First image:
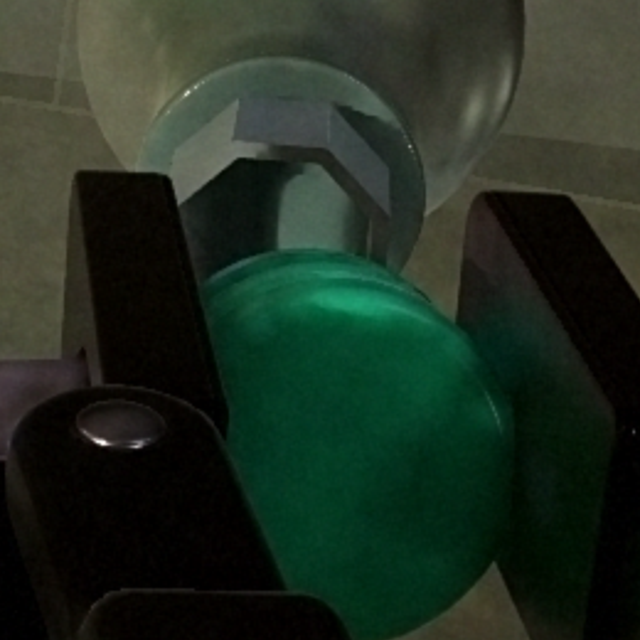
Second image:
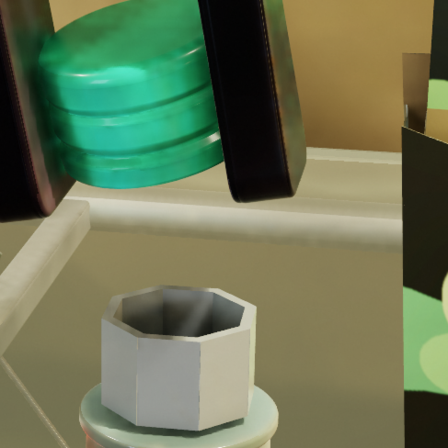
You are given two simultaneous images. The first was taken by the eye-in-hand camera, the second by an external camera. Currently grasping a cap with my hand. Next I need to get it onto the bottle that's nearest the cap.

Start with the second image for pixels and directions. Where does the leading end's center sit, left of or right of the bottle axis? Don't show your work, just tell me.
Left
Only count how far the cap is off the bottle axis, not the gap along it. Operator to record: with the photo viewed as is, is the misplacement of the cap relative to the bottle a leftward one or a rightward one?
Leftward
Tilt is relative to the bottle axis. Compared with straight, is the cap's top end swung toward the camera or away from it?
The top end is swung toward the camera.
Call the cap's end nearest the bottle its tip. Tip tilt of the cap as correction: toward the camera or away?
As correction, the tip should be tilted 9° toward the camera.
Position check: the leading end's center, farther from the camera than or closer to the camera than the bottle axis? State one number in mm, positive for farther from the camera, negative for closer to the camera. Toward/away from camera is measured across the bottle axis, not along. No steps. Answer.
5
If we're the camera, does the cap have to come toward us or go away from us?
toward us
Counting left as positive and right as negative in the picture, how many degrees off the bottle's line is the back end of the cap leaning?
14°
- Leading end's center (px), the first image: (300, 414)
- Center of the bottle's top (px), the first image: (271, 252)
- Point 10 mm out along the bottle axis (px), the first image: (266, 299)
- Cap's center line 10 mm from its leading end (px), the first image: (328, 452)
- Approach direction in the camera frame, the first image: [0.15, -0.26, 0.96]
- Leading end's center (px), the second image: (160, 142)
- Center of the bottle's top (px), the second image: (179, 311)
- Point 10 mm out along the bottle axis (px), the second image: (181, 237)
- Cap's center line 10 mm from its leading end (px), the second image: (142, 70)
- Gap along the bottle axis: 21 mm
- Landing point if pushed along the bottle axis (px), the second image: (158, 298)
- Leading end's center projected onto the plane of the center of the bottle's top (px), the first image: (308, 302)
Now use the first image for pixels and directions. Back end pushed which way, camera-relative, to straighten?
Away from the camera.
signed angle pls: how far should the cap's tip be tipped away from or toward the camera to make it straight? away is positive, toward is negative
-12°
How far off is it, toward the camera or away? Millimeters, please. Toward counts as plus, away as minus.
-4 mm
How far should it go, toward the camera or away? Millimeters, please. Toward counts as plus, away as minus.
+4 mm
